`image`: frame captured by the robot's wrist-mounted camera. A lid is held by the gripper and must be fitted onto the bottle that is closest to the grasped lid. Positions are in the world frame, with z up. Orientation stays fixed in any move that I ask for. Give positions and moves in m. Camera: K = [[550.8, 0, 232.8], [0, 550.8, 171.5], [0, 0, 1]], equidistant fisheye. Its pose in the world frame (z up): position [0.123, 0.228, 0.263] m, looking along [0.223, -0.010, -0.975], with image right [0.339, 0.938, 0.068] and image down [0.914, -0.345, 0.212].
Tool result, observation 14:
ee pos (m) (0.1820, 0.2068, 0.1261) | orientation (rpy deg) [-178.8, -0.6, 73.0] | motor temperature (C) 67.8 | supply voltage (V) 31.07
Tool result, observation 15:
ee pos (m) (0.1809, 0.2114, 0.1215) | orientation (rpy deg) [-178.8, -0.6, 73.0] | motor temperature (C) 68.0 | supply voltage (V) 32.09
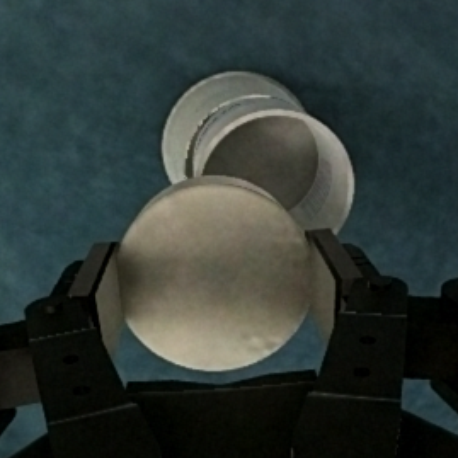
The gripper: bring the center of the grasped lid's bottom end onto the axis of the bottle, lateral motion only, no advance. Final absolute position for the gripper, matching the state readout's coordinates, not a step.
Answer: (0.1674, 0.2362, 0.1215)
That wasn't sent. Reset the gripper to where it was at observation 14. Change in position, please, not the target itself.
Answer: (0.0011, -0.0046, 0.0046)
